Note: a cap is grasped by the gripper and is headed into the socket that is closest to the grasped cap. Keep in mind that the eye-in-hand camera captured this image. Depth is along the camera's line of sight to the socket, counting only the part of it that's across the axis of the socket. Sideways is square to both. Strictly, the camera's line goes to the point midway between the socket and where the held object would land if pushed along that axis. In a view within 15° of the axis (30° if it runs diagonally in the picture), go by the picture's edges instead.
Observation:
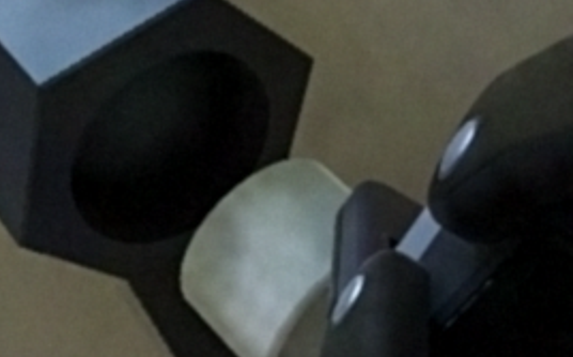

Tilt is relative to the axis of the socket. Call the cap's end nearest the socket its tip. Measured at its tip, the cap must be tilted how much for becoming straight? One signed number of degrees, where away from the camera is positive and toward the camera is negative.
+8°
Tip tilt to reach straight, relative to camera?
8° away from the camera.
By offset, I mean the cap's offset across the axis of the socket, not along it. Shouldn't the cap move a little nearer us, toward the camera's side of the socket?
Yes
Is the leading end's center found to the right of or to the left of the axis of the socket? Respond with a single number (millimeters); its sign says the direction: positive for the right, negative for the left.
0
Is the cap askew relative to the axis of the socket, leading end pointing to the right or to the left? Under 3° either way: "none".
none
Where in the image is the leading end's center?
[259, 236]
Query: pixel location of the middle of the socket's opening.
[175, 151]
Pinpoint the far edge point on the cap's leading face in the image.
[290, 269]
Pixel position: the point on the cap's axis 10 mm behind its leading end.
[306, 282]
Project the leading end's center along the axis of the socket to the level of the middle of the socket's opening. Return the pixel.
[221, 196]
